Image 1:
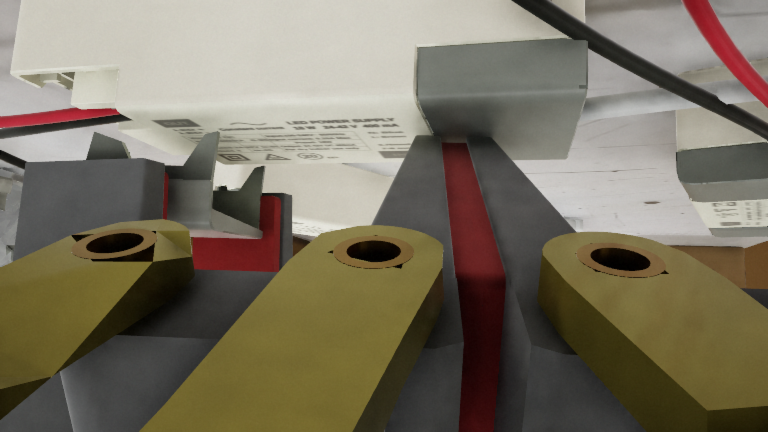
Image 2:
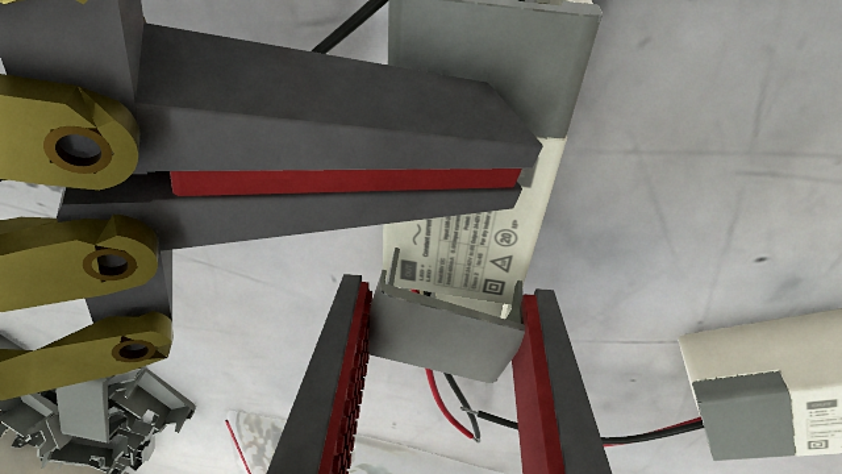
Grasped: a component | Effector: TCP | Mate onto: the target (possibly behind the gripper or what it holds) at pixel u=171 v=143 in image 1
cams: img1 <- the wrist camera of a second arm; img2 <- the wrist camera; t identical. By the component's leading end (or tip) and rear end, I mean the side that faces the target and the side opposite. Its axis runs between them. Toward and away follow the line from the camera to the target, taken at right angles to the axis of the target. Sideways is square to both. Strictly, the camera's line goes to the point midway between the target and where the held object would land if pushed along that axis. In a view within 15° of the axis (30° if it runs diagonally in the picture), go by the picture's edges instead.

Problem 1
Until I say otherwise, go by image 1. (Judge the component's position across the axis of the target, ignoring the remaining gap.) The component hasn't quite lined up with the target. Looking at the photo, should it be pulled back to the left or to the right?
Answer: It should be pulled back to the left.

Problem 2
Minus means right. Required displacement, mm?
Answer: 4 mm

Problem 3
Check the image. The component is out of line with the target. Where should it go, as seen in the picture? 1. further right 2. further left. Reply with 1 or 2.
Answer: 2

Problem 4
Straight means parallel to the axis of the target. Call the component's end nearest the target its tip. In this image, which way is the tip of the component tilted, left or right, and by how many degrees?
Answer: Left, 2 degrees

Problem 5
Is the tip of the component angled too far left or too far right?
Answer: Too far left

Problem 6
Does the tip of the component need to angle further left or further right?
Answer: Further right

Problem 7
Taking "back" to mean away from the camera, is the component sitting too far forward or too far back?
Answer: too far forward

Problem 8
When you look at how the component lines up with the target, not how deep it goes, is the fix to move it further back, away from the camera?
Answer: Yes

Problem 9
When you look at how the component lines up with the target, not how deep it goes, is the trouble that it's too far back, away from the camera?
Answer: No

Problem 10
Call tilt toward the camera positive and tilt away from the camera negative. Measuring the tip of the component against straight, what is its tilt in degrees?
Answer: +3°

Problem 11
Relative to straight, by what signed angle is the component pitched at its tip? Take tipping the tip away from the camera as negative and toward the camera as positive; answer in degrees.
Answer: +3°
